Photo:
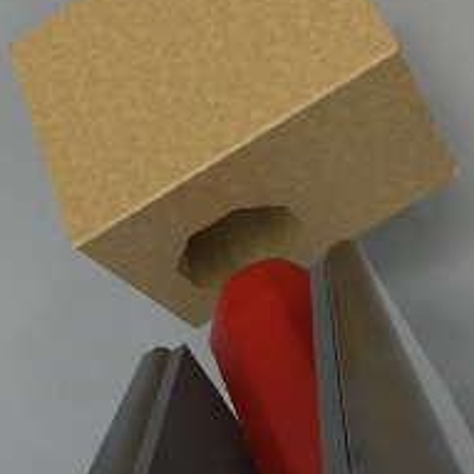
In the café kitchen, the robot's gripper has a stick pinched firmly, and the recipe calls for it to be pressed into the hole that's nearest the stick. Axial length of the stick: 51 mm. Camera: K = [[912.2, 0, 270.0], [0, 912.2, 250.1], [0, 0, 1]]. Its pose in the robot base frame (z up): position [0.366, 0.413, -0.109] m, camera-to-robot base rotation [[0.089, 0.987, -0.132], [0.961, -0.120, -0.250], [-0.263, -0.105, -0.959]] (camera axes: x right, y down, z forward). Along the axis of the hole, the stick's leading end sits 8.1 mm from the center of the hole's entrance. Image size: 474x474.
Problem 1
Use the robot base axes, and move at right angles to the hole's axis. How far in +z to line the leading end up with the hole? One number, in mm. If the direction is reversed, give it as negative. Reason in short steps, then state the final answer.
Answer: Move right ≈ -0.2 mm, along [-0.32, 0.92, -0.23]
Move away from the camera ≈ 3.9 mm, along [0.38, -0.09, -0.92]
z: -0.2 × -0.23 + 3.9 × -0.92 = -3.5 mm
Answer: -3.5
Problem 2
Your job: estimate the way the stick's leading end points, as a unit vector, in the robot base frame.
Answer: [-0.89, -0.38, -0.26]
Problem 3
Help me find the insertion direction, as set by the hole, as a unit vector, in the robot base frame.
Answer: [-0.87, -0.38, -0.32]
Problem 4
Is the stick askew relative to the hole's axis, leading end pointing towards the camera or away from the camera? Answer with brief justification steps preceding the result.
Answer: If it were straight, the stick would be seen about 60° from end-on
It's seen about 64° from end-on
Its rear end leans 64 - 60 = 4° away from the camera, so its leading end points towards the camera
Answer: Towards
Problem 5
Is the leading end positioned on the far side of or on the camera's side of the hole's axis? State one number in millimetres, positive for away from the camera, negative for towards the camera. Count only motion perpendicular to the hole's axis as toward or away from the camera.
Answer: -3.9
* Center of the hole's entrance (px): (240, 248)
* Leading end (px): (256, 280)
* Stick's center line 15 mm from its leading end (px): (299, 377)
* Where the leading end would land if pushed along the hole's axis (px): (236, 234)
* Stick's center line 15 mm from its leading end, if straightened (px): (297, 374)
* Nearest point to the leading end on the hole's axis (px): (260, 293)
